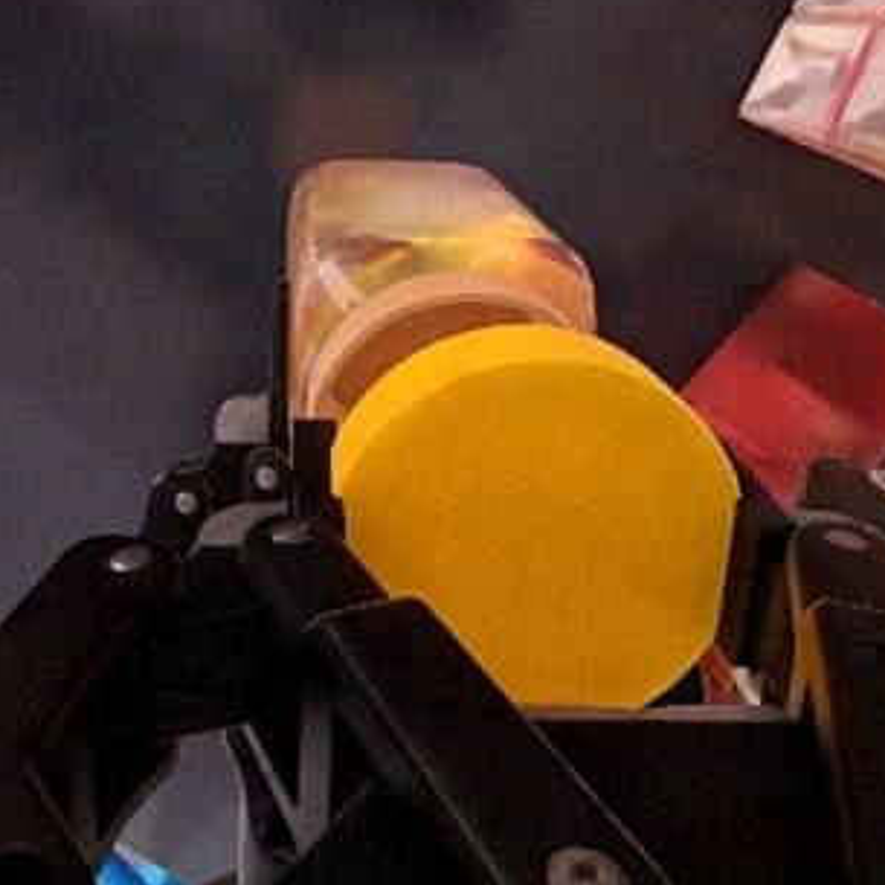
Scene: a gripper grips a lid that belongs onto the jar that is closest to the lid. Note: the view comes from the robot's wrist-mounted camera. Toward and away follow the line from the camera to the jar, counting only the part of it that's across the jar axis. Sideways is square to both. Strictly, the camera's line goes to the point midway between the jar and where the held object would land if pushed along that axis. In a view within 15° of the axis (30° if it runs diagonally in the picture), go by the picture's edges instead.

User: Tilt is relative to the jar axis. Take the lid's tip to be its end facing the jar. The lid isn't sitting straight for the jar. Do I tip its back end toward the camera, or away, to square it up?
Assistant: Away

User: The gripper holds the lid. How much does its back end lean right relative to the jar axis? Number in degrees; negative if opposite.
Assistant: 0
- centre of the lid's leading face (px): [511, 510]
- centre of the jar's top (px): [462, 438]
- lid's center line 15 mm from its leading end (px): [533, 559]
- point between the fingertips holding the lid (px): [491, 466]
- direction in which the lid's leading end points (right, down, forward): [-0.01, -0.28, 0.96]
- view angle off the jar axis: 28 degrees
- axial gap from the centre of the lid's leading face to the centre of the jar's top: 25.1 mm
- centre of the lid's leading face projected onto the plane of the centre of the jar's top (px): [480, 438]
